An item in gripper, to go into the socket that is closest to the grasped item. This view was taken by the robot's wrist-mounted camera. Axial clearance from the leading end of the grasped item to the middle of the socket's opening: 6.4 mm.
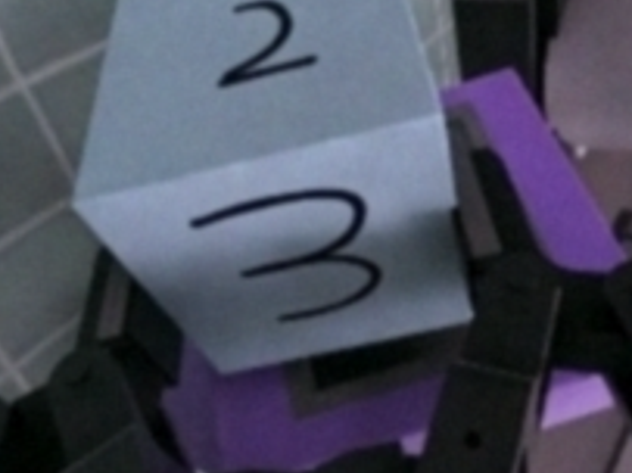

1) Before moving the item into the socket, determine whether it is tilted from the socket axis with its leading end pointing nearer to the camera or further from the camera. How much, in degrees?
nearer, 5.8°
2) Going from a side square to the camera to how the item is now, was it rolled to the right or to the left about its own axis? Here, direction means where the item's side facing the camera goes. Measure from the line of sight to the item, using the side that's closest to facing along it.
left
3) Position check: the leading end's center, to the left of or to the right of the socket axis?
left
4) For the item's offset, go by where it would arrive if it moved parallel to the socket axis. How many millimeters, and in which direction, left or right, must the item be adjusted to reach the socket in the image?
16.7 mm, right
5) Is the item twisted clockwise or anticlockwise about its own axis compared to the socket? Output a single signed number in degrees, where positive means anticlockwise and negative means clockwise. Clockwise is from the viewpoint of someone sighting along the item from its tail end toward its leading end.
-6.7
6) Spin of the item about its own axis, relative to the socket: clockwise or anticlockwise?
clockwise
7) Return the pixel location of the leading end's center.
(331, 239)
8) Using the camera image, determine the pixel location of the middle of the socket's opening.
(392, 240)
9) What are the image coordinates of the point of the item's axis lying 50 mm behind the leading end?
(277, 108)
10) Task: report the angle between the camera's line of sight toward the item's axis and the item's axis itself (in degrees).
39.3°
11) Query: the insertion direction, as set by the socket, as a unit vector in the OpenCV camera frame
[0.18, 0.53, 0.83]
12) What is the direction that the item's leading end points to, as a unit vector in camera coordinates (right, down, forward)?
[0.21, 0.60, 0.77]
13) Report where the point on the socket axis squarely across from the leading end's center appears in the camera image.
(389, 229)
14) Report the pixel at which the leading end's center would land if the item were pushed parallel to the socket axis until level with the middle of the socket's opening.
(335, 250)
